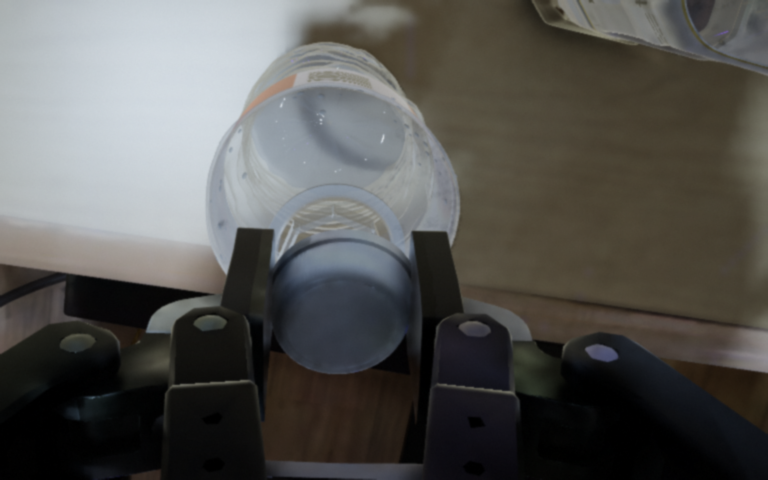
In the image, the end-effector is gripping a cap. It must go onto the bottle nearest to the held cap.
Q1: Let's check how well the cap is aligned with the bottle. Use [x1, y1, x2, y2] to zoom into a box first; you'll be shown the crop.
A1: [160, 130, 440, 410]
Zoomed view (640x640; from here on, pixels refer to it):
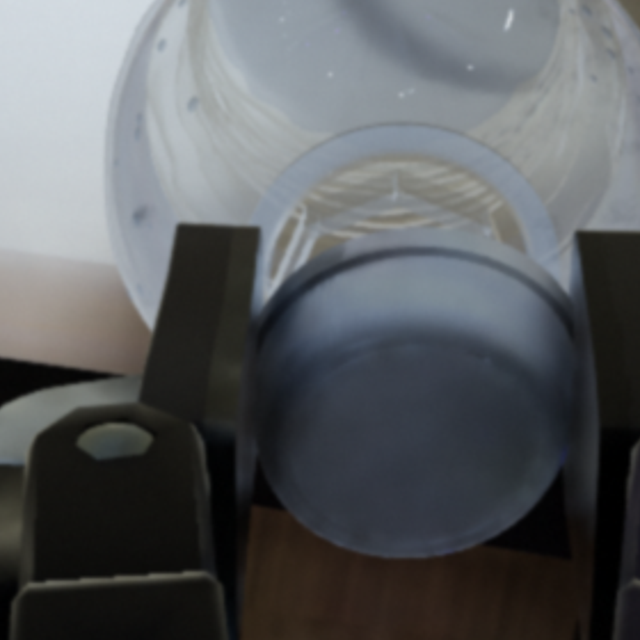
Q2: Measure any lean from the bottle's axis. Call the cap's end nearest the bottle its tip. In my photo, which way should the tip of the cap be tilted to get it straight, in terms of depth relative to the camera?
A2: Away from the camera
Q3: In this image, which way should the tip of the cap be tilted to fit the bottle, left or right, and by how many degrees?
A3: Left, 2.1 degrees
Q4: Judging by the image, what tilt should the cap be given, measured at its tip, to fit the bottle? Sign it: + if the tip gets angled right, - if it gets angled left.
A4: -2.1°
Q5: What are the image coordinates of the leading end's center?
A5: (416, 361)
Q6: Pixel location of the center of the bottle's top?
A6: (397, 317)
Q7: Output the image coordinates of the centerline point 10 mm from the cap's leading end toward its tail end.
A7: (416, 431)
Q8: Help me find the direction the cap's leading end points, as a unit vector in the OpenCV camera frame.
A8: [-0.04, -0.53, 0.84]
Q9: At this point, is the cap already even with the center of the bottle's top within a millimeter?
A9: no
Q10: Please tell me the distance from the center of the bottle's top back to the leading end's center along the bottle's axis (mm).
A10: 12
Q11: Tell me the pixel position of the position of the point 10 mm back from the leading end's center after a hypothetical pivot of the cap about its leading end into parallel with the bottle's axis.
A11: (419, 402)
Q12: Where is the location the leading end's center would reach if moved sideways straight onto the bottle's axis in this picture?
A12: (399, 360)
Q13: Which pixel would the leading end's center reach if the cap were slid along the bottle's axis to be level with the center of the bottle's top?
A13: (413, 318)
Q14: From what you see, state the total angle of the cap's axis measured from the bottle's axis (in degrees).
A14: 15.5
